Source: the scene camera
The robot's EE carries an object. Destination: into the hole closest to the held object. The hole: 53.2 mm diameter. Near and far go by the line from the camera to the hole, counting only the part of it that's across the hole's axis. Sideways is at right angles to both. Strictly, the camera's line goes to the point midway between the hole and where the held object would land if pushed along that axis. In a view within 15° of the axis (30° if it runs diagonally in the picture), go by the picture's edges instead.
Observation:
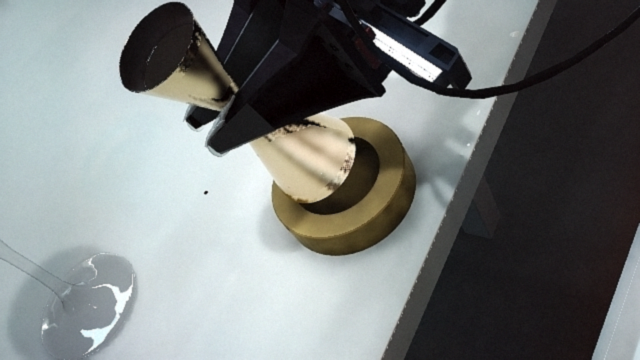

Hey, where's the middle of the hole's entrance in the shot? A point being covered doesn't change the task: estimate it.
(335, 174)
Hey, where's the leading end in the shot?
(314, 158)
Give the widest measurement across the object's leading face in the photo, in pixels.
94
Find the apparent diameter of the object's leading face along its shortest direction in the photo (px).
70
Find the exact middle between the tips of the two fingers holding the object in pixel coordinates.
(208, 133)
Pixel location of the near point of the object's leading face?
(337, 189)
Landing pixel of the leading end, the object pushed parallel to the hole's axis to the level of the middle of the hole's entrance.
(325, 173)
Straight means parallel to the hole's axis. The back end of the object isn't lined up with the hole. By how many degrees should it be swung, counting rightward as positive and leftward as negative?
+12.0°
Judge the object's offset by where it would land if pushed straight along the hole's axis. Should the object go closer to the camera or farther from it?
Closer
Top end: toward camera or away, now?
toward
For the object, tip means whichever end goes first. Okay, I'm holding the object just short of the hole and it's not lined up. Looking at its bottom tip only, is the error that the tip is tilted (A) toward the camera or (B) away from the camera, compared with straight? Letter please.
B
